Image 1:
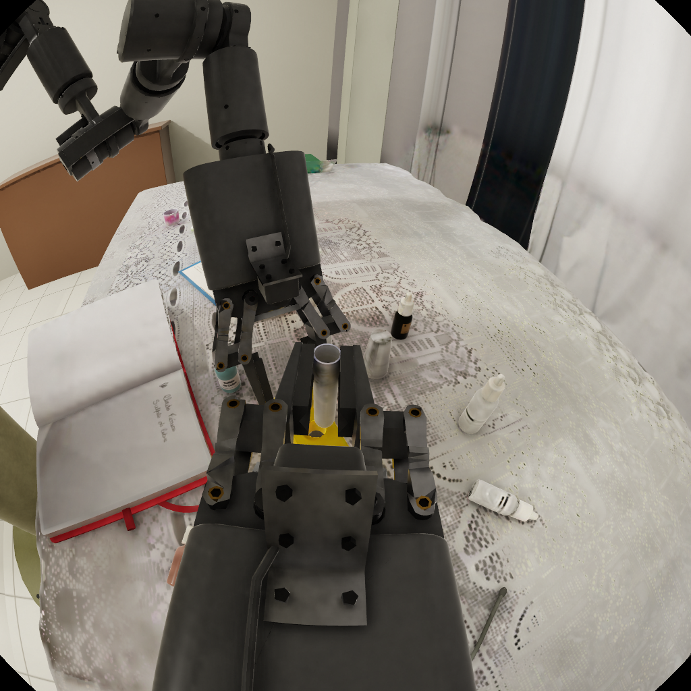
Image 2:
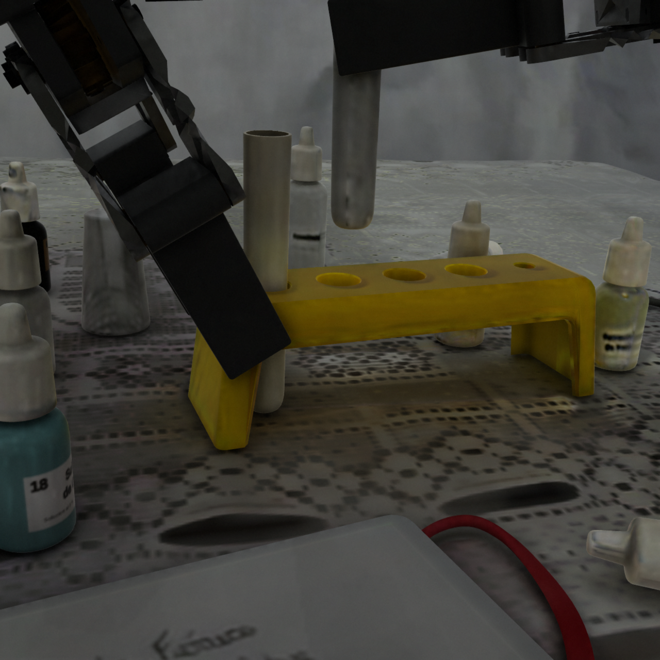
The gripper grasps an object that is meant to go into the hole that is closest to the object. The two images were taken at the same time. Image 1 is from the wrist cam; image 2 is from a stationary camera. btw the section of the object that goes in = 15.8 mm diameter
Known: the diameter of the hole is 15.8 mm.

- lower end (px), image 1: [324, 421]
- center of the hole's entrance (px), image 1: [316, 428]
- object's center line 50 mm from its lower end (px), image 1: [326, 381]
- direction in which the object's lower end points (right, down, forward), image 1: [-0.08, 0.71, 0.70]
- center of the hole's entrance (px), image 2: [338, 279]
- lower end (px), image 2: [351, 226]
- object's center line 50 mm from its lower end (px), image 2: [356, 84]
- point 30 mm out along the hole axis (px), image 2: [342, 198]
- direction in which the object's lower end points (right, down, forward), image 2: [-0.02, 0.94, 0.35]
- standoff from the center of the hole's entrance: 18.4 mm
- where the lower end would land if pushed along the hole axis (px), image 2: [349, 274]
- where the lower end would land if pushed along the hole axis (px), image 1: [323, 432]
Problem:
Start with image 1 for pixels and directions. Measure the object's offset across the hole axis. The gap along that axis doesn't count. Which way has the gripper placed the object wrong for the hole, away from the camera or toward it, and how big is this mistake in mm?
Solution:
Toward the camera, 3.5 mm.
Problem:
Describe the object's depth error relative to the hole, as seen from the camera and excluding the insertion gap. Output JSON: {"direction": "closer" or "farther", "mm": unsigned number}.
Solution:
{"direction": "closer", "mm": 3.5}
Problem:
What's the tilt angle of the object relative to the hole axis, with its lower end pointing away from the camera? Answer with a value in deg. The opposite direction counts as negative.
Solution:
-1.4
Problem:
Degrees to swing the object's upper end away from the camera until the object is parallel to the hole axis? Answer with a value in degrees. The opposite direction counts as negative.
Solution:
-1.4
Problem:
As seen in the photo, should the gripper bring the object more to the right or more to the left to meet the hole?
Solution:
It should bring it more to the left.
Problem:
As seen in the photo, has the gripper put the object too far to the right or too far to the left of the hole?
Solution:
It has put it too far to the right.
